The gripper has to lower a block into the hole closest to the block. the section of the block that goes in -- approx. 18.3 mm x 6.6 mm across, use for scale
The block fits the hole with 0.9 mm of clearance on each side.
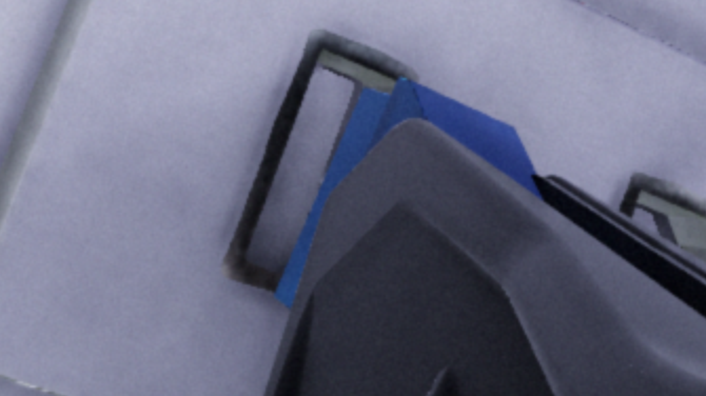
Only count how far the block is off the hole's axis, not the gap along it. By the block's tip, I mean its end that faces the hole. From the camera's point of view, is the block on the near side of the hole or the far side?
The near side.

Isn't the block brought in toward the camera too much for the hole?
Yes

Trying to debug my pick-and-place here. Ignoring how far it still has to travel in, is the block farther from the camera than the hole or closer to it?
Closer

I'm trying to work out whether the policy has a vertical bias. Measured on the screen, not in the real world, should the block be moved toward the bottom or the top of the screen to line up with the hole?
Top

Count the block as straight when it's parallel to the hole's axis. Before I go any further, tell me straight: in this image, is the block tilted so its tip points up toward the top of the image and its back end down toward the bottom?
Yes

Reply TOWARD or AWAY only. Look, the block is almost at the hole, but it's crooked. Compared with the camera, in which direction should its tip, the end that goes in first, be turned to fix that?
TOWARD

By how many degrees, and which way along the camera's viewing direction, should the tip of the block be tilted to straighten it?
3° toward the camera
